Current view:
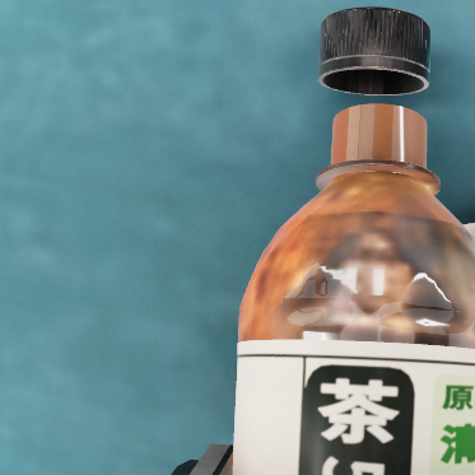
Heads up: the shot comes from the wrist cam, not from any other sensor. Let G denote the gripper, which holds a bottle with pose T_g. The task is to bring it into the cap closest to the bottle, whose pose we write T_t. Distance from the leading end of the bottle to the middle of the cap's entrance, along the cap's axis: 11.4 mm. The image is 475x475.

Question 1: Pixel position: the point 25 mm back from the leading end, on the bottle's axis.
(376, 212)

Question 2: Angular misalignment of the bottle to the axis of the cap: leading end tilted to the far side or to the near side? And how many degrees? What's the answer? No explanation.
14° to the far side

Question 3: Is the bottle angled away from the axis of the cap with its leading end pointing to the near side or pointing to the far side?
far side

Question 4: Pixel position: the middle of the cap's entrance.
(373, 82)

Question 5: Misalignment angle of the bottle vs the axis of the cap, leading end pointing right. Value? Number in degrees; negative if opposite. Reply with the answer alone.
0

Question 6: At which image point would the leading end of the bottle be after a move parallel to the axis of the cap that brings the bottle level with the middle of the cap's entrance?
(381, 83)

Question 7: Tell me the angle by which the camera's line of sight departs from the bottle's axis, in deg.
65
